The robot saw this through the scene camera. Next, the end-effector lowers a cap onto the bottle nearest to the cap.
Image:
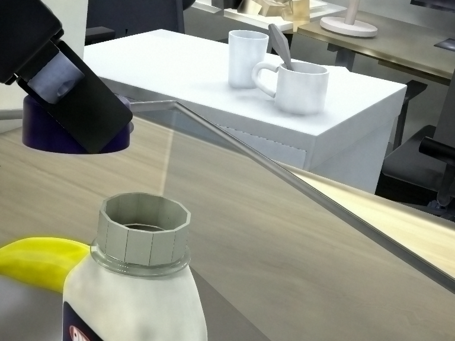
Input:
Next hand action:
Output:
Tilt the cap's top 3 degrees right and 9 degrees closer to the camera, pivoting on its leading end. Move the cap 30 mm right and 10 mm closer to the camera. Then push it straight on.
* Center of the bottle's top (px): [146, 211]
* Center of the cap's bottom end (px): [76, 143]
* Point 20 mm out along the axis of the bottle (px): [152, 165]
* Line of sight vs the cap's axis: 77 degrees
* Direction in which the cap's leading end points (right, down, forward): [-0.08, 0.97, 0.24]
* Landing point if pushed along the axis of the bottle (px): [71, 193]
